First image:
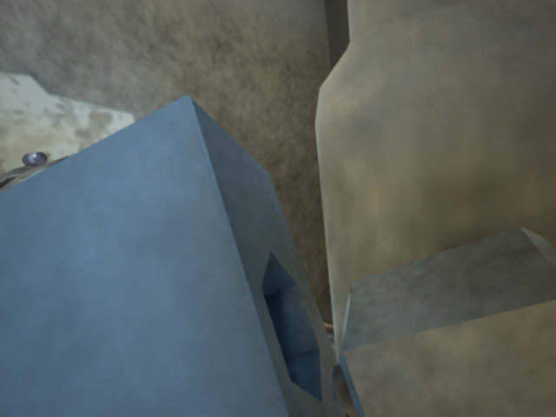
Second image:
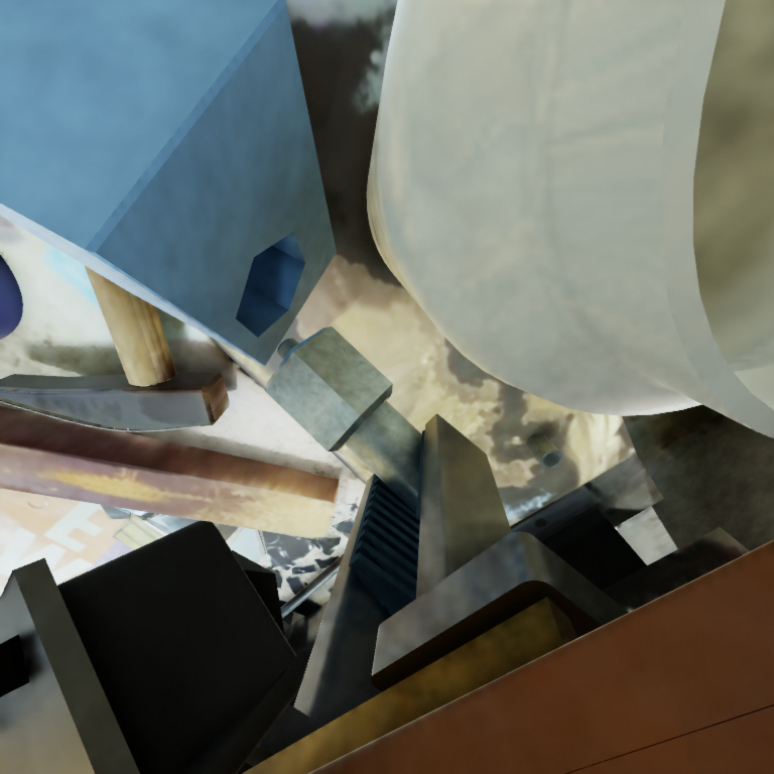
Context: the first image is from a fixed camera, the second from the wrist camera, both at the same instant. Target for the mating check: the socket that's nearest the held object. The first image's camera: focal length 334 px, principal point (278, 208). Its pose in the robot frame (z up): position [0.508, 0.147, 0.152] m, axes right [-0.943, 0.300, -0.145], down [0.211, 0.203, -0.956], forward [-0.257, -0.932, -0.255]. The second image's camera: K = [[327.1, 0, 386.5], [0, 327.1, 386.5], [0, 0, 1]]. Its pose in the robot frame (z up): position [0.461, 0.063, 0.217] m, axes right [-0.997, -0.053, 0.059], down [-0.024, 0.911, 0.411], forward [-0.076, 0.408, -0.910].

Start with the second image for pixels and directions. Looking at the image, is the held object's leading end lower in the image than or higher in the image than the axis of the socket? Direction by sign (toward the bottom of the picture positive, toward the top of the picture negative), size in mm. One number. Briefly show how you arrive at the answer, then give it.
Leading end at (284, 344), socket at (274, 288)
Gap along the axis ≈ 7.5 mm
Pushed straight in, it lands at (265, 334)
Its miss has a component of 44.9 px toward the bottom of the picture
Scale that way ≈ 2.94 px/mm
Offset = 44.9 / 2.94 = 15.3 mm
So: 15.3
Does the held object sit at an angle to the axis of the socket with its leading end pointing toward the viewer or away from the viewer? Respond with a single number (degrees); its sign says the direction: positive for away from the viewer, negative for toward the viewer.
1
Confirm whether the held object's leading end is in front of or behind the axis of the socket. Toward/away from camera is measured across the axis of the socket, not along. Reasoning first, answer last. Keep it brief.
The second image: leading end at (284, 344), socket at (274, 288)
The first image: leading end at (338, 388), socket at (294, 321)
Let g be the gap along the axis, d the offset away from the second image's camera, and s the offset downward in the second image
s ≈ 15.3 mm
In the second image it looks 10.9 mm out along the axis: 0.9 g + 0.44 d - 0.03 s = 10.9
In the first image it looks 13.7 mm across the axis (down is positive): 0.98 d + 0.22 s = 13.7
Solving: g = 7.5 mm, d = 10.5 mm
So: Behind
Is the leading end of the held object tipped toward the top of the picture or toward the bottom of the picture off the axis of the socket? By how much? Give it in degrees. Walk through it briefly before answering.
Leading end at (284, 344)
50 mm back along its center line: (386, 441)
If it were straight, that would be at (407, 412)
The difference has a component of 36.0 px toward the bottom of the picture
At about 2.85 px/mm, that's 36.0 / 2.85 = 12.6 mm
Its back end leans asin(12.6 / 50) = 15° that way, so its leading end points toward the top of the picture
So: Up, 15°
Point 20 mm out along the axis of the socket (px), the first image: (374, 294)
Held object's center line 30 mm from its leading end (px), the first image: (517, 355)
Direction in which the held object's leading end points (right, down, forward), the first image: [-0.81, 0.40, 0.43]
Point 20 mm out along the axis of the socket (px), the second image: (328, 317)
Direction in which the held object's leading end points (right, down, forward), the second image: [-0.73, -0.68, 0.05]
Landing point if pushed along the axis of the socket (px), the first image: (301, 399)
